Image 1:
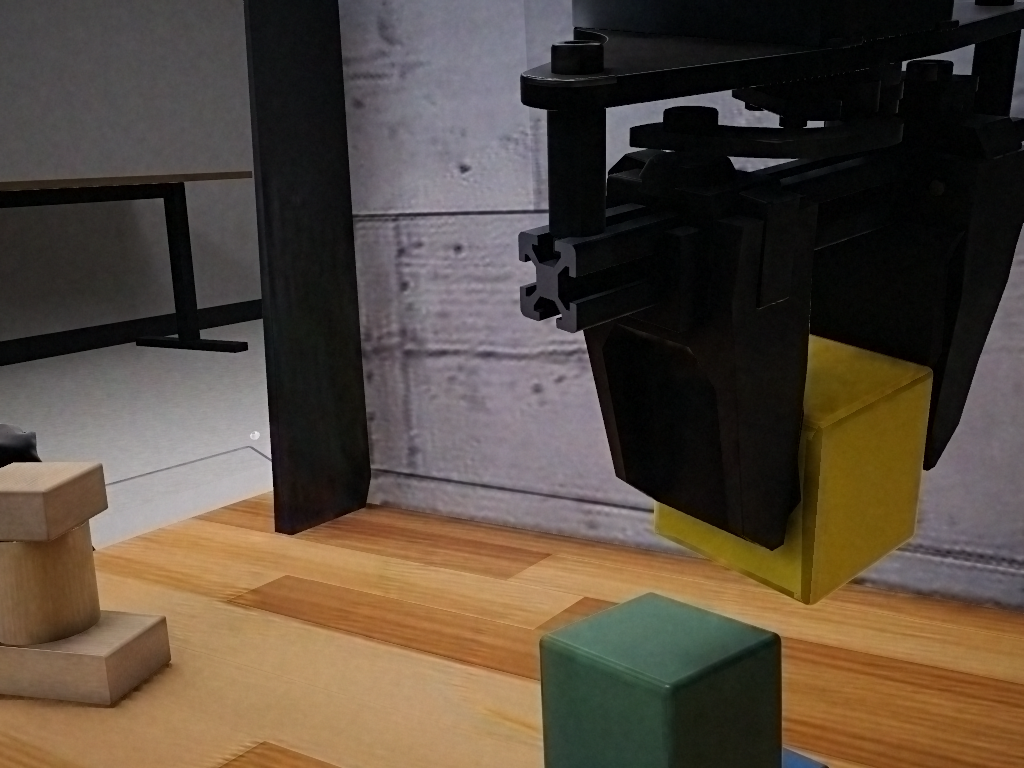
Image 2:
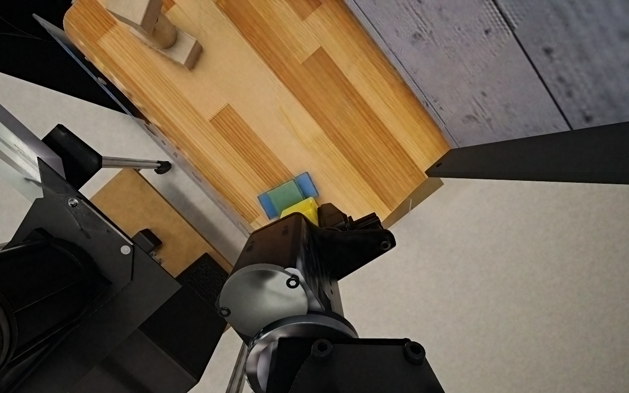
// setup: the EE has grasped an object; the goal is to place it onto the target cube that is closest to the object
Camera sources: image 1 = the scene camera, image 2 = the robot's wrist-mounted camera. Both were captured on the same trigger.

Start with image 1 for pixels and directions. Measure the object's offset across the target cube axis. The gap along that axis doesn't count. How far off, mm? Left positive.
-20.3 mm
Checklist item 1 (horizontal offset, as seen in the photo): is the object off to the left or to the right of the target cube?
Right
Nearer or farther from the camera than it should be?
nearer
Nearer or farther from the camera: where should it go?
farther
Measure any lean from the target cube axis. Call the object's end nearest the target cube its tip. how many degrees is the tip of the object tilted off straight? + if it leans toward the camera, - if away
-12°
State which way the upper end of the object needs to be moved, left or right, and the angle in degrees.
Left, 3 degrees
